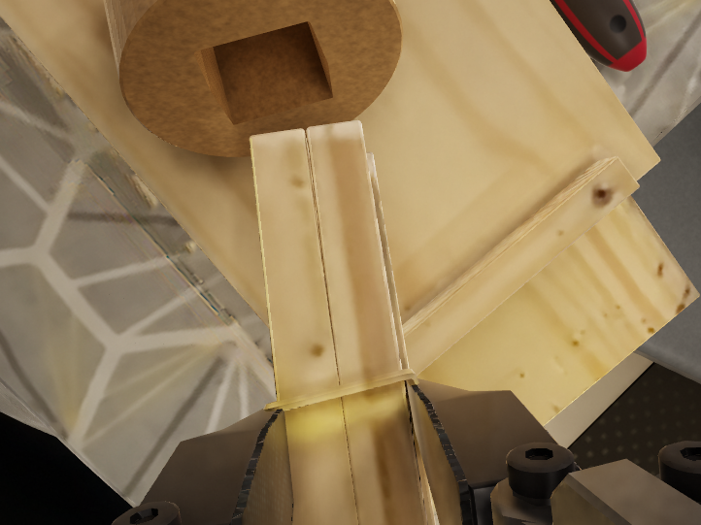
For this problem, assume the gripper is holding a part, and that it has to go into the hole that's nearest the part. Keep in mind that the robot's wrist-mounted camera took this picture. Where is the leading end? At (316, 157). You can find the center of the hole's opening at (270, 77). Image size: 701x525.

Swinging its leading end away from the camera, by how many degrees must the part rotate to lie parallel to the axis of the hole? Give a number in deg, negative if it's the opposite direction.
0.3

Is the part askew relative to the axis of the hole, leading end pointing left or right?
right

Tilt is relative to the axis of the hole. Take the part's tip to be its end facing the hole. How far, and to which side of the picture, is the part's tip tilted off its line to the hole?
8.2° to the right

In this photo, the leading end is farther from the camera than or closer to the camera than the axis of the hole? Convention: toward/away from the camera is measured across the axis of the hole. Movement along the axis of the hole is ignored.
farther

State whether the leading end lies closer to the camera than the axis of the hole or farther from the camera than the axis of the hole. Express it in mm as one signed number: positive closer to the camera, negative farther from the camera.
-5.3

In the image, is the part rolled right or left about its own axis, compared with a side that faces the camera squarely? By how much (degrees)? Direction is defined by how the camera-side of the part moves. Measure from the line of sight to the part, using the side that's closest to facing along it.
left, 1.5°

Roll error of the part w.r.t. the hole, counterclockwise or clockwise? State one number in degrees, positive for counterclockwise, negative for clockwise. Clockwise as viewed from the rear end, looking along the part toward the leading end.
-0.9

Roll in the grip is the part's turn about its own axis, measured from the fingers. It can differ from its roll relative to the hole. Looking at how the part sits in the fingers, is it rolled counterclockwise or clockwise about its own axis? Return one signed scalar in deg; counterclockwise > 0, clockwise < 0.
-0.2
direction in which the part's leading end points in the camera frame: [-0.15, -0.93, 0.33]
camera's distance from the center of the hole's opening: 14.7 cm

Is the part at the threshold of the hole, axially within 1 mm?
no
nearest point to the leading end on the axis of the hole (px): (292, 150)
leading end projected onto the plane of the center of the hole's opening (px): (293, 85)
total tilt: 8.2°
